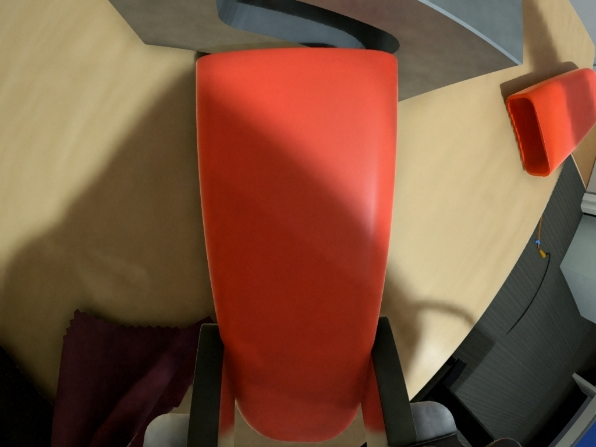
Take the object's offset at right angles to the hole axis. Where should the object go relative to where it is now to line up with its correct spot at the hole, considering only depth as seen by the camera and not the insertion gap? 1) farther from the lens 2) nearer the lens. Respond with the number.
1
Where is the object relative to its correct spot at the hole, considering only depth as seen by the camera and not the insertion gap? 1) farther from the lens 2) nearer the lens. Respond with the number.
2
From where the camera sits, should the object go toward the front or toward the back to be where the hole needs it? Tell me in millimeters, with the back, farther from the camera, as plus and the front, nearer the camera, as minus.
+3.4 mm
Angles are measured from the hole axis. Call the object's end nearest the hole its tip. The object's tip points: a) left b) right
a
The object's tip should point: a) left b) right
b
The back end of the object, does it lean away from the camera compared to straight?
Yes
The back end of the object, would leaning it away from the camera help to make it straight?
No
